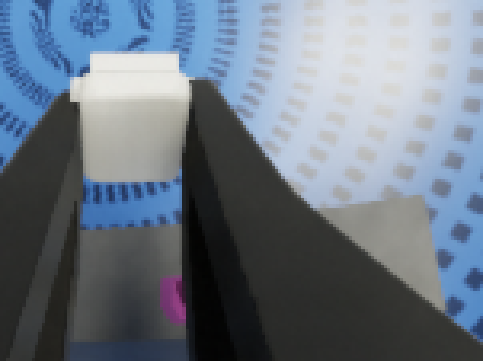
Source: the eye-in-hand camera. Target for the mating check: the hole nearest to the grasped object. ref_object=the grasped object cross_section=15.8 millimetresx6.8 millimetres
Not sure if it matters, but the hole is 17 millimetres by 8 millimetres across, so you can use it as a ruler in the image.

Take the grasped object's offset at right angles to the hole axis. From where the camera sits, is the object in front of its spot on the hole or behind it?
behind
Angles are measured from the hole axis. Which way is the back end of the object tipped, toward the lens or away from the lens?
Toward the lens
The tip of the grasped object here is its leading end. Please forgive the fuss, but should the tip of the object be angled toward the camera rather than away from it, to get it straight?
Yes
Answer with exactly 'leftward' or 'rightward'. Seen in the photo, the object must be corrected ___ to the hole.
rightward
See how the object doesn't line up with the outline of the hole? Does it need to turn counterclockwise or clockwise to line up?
clockwise
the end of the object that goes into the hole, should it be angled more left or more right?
right
